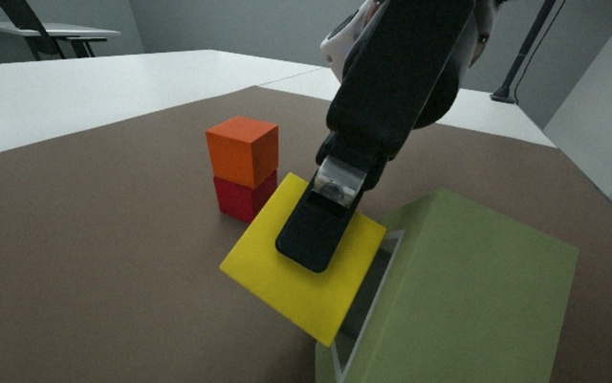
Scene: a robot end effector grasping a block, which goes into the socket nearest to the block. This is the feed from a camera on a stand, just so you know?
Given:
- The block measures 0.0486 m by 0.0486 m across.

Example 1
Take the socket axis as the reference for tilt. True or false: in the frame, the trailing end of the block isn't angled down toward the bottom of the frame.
True
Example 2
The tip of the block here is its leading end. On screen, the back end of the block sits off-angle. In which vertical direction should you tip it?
Down
